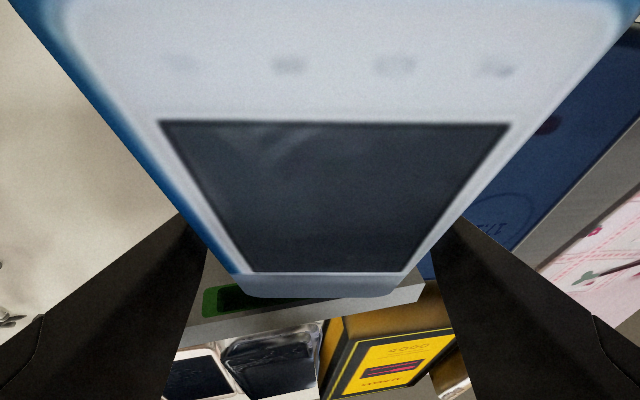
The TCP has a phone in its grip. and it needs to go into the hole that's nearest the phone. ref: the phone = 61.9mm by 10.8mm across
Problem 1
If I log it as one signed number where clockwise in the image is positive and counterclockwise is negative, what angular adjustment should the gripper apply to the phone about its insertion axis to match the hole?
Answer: -11.1°
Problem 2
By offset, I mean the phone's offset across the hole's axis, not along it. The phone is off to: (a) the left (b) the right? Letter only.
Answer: b
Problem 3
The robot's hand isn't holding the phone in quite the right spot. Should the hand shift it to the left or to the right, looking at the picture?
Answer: It should shift it to the left.
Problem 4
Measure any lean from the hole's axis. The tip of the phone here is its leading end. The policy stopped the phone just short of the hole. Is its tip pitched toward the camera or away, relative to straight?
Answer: Its tip is pitched away from the camera.
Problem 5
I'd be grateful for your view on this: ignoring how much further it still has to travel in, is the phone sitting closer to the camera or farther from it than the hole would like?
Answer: closer
